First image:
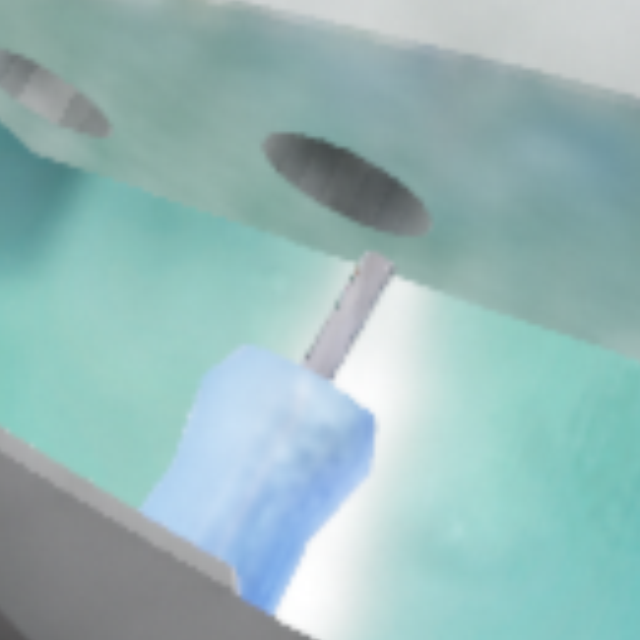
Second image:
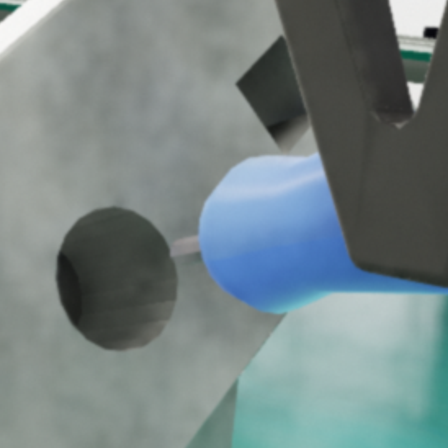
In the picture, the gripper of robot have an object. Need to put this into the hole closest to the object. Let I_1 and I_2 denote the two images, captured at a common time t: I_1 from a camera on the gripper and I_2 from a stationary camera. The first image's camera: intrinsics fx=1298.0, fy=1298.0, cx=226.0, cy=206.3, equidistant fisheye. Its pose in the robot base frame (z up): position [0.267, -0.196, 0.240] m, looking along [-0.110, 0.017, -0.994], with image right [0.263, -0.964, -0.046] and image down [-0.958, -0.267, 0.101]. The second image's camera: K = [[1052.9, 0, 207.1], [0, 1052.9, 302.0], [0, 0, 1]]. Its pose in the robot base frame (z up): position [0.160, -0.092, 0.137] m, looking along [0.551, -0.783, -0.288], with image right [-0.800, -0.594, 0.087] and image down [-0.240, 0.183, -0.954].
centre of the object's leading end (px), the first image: [380, 260]
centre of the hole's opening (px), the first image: [346, 186]
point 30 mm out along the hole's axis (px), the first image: [221, 421]
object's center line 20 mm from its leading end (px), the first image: [290, 418]
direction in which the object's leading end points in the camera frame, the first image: [0.50, -0.83, 0.25]
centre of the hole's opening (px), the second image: [119, 278]
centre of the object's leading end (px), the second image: [180, 252]
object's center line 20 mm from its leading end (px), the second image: [268, 235]
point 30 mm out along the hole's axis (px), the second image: [253, 251]
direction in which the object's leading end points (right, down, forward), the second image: [-0.59, 0.08, 0.80]
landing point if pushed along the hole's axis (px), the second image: [155, 258]
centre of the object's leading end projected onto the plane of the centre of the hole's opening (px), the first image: [405, 211]
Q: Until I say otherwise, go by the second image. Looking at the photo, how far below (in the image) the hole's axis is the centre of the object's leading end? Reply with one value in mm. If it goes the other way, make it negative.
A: -2
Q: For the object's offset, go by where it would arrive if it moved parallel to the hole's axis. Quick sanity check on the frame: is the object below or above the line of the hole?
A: Above
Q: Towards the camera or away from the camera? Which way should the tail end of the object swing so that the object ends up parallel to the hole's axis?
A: away
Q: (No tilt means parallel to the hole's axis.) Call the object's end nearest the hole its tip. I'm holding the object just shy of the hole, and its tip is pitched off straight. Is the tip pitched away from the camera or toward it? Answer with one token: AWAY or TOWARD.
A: AWAY
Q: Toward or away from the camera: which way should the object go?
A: Toward the camera
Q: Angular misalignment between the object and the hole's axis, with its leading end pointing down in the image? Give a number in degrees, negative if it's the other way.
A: -1
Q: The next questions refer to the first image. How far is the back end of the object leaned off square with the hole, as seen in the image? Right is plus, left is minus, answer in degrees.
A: -2°
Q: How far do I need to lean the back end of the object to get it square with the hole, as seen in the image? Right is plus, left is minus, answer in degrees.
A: 2°
